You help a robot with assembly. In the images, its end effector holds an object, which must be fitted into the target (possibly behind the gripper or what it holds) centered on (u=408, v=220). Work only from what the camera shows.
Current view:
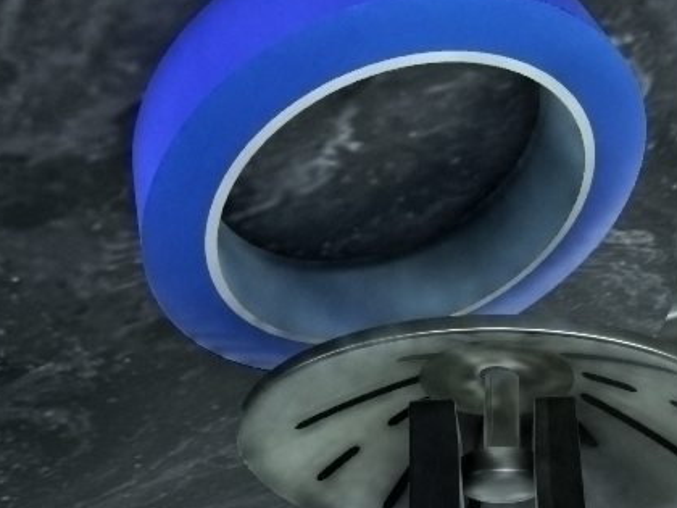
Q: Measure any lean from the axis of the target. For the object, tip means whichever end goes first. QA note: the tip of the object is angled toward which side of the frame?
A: Right

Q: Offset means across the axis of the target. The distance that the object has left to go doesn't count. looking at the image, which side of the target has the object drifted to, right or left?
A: right

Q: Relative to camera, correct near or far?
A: Near

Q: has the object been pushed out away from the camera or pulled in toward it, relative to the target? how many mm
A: pushed out away from the camera, 0.8 mm
